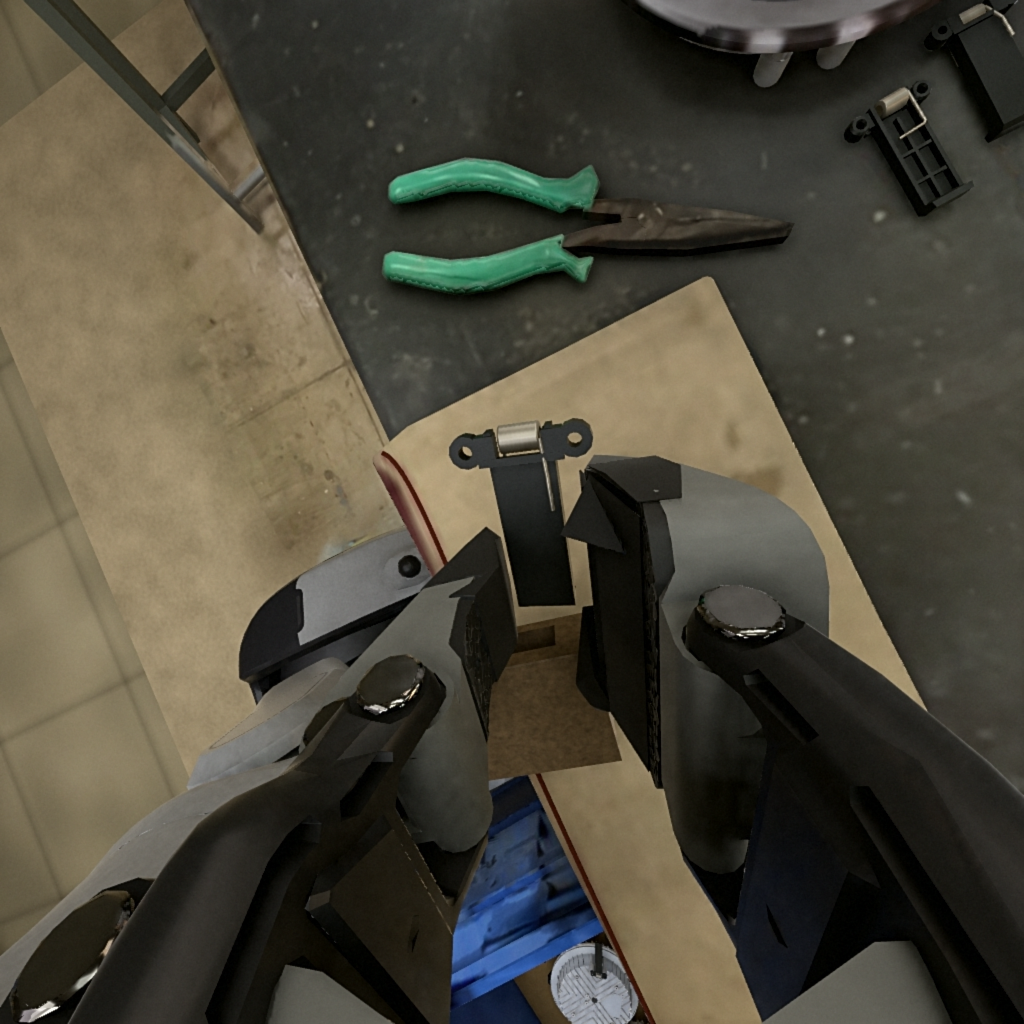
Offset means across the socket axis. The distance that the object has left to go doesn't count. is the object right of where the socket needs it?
yes

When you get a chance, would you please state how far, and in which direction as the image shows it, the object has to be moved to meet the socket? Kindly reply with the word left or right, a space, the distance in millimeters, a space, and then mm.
left 9.2 mm

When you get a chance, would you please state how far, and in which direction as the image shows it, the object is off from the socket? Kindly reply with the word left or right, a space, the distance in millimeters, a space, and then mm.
right 9.2 mm

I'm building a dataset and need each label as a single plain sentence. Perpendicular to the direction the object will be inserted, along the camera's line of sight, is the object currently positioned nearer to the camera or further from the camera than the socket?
It is positioned nearer to the camera.

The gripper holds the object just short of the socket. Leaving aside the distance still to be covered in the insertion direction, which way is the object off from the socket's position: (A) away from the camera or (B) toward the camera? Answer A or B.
B

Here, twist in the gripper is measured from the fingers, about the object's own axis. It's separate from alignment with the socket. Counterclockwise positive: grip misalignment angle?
-9°

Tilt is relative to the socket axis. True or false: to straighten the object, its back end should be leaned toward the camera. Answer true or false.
false

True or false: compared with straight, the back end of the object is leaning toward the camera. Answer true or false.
true

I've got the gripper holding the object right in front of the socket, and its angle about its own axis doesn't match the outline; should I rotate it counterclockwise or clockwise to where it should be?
Rotate it 8° counterclockwise.

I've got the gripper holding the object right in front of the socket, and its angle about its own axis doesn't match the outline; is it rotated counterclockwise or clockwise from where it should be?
It's rotated 8° clockwise from where it should be.

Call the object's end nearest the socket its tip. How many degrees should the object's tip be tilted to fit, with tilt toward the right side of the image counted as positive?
6°
